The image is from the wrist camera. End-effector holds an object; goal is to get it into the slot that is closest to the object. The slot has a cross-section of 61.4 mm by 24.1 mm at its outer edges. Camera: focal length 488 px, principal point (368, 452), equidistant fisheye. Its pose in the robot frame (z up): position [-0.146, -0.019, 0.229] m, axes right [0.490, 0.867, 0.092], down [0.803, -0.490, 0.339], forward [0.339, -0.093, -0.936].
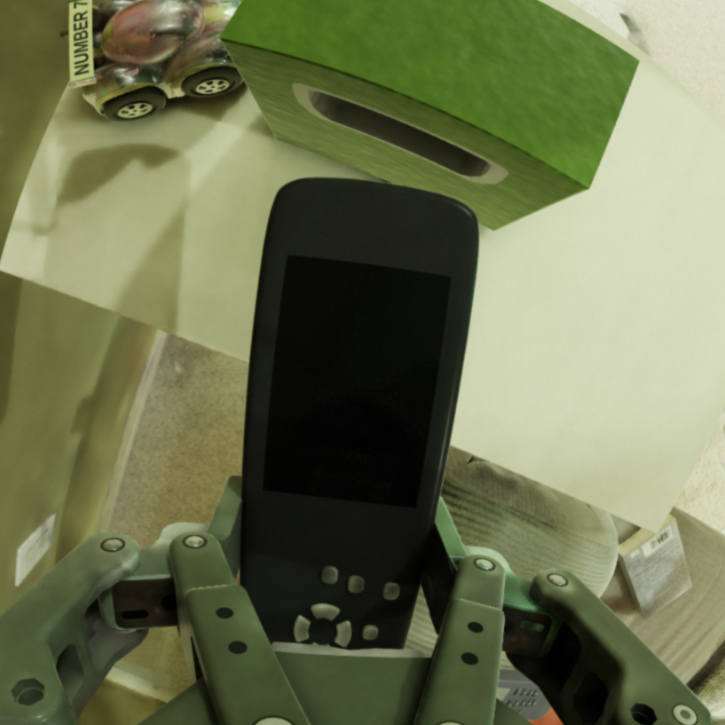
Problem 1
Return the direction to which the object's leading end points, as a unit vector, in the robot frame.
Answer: [-0.79, 0.61, -0.01]

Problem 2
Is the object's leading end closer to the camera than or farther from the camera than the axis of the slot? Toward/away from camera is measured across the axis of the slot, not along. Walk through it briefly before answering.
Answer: Leading end at (380, 183), slot at (398, 134)
Gap along the axis ≈ 23.3 mm
Pushed straight in, it lands at (414, 114)
Its miss has a component of 24.9 px closer to the camera
Scale that way ≈ 1.12 px/mm
Offset = 24.9 / 1.12 = 22.2 mm
Answer: closer

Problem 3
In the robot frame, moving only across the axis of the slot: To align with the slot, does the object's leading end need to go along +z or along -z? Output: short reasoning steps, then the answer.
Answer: Move right ≈ -1.7 mm, along [0.80, 0.60, 0.02]
Move farther from the camera ≈ 22.2 mm, along [0.01, 0.01, -1.00]
z: -1.7 × 0.02 + 22.2 × -1.0 = -22.2 mm
Answer: -z

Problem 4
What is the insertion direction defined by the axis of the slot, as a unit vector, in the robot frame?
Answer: [-0.60, 0.80, 0.00]

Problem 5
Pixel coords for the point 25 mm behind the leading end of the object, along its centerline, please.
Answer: (368, 271)

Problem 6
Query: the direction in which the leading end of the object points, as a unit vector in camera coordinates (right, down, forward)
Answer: [0.13, -0.94, -0.31]

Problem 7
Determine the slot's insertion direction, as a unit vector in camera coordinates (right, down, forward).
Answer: [0.40, -0.87, -0.28]

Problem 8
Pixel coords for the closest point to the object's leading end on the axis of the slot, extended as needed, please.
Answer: (368, 195)
